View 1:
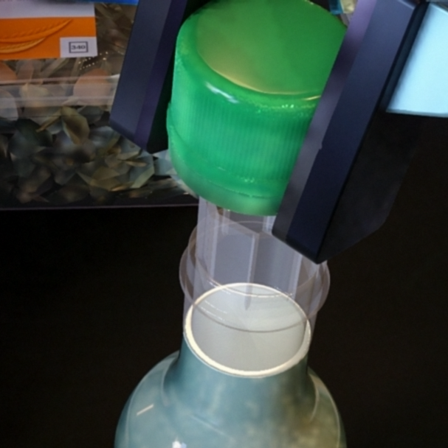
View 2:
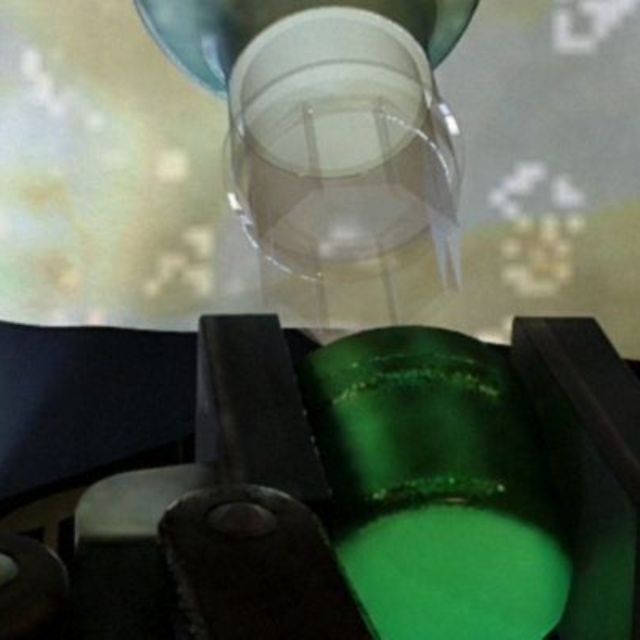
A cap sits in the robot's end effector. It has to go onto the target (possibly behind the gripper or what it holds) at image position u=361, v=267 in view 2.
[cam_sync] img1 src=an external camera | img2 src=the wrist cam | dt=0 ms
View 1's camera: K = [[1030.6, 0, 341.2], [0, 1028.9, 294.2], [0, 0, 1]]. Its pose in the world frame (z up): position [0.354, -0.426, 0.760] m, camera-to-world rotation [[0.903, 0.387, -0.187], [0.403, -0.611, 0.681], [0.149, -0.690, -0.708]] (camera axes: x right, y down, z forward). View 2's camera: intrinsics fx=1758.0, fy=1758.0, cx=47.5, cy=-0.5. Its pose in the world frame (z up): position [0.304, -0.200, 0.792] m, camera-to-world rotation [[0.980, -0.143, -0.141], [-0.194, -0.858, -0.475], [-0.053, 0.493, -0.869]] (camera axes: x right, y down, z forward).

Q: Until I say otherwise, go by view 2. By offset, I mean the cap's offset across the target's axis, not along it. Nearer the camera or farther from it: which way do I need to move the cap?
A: Nearer the camera.
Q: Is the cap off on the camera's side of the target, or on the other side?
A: the other side
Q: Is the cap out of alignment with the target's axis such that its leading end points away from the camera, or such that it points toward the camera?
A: Toward
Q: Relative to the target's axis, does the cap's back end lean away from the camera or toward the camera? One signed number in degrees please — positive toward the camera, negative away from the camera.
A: -4
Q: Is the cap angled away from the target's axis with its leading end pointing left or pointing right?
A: Left
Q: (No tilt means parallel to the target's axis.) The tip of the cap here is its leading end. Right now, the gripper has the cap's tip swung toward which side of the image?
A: Left
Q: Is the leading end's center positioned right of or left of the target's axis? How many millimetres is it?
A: Right, 1 mm
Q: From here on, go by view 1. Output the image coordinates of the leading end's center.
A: x=256, y=153
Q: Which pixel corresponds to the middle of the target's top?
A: x=267, y=195
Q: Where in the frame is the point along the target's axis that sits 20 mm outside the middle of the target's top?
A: x=280, y=90
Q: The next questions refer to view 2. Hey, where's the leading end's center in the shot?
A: x=392, y=422
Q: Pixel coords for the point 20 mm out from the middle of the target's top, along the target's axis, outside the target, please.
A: x=384, y=409
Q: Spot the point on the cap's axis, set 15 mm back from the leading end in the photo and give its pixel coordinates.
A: x=424, y=551
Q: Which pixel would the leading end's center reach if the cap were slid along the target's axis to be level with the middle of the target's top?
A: x=376, y=326
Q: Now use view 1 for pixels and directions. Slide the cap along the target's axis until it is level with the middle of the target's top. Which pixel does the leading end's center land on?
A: x=248, y=224
